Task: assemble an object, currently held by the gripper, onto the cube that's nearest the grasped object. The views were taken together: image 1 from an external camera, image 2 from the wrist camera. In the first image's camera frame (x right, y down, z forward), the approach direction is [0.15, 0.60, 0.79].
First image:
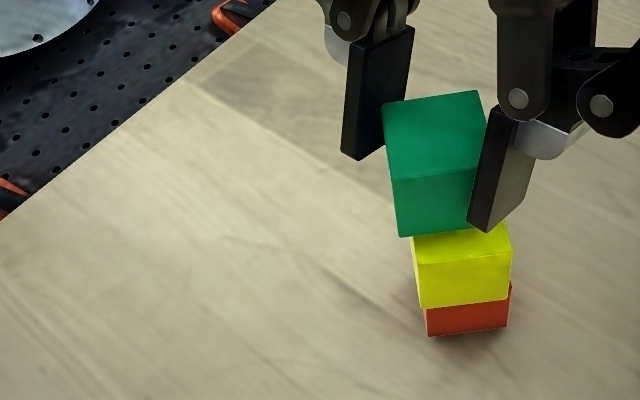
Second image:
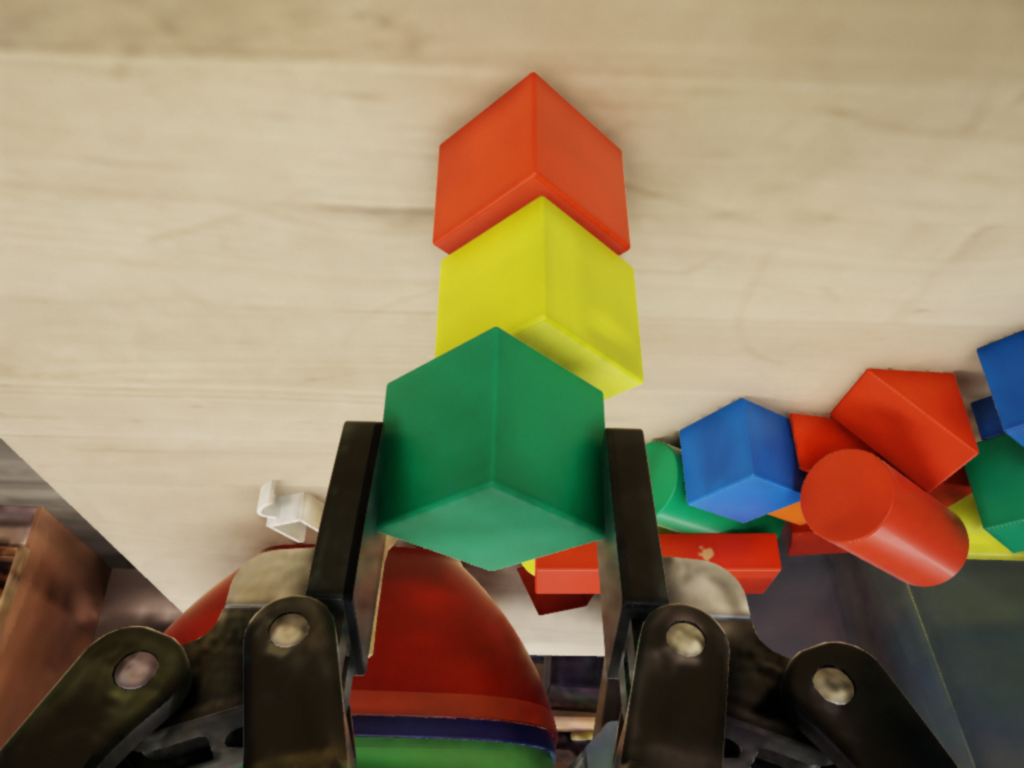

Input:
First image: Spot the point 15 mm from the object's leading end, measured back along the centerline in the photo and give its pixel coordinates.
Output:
(437, 164)
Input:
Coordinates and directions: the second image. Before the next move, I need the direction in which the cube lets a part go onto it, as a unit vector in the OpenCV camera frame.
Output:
[0.01, -0.85, 0.52]
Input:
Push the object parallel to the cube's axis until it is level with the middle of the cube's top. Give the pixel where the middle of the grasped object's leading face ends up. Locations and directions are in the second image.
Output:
(495, 372)
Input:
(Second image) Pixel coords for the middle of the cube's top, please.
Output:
(539, 380)
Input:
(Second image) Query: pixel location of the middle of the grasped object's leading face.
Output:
(495, 386)
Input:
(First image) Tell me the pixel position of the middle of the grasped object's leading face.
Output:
(438, 194)
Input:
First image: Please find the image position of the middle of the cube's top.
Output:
(456, 217)
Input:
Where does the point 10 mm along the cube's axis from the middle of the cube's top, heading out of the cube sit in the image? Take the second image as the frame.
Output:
(539, 426)
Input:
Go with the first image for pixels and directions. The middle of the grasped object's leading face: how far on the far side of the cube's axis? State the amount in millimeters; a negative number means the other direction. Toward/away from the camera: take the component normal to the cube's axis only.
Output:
7.0
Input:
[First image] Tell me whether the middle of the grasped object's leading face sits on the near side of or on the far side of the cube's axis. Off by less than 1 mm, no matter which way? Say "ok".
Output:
far side
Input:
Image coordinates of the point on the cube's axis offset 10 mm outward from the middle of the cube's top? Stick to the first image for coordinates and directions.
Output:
(456, 198)
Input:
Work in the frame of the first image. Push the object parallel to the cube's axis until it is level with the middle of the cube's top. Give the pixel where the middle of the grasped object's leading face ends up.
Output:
(439, 200)
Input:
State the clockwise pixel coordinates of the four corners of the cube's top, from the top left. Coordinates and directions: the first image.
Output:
(404, 186), (493, 174), (514, 252), (416, 264)
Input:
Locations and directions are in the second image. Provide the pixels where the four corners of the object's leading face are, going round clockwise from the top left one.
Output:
(385, 382), (496, 322), (605, 390), (494, 437)
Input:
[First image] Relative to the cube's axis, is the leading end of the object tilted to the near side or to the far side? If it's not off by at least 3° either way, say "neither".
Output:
neither
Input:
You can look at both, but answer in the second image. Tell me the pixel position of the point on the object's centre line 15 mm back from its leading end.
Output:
(493, 458)
